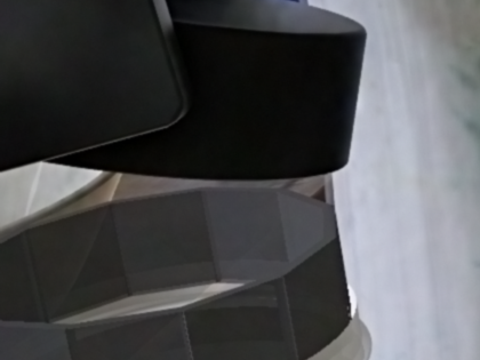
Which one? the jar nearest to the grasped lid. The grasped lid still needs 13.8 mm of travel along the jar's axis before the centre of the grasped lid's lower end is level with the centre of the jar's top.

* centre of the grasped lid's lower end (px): [122, 129]
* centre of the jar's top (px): [142, 250]
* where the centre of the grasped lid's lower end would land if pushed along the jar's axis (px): [145, 243]
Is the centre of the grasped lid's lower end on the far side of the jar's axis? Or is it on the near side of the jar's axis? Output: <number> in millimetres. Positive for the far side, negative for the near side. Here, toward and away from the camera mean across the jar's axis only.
2.4
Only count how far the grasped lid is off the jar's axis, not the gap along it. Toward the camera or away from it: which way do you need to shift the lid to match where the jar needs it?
Toward
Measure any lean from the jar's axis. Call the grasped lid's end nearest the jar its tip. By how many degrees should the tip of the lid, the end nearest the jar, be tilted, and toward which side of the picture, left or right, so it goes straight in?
18° to the right
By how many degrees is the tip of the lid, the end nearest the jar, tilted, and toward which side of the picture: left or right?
18° to the left
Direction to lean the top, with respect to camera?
Toward the camera.
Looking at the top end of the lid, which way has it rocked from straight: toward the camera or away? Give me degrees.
Away from the camera, 3°
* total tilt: 18°
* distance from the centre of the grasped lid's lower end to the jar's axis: 2.4 mm
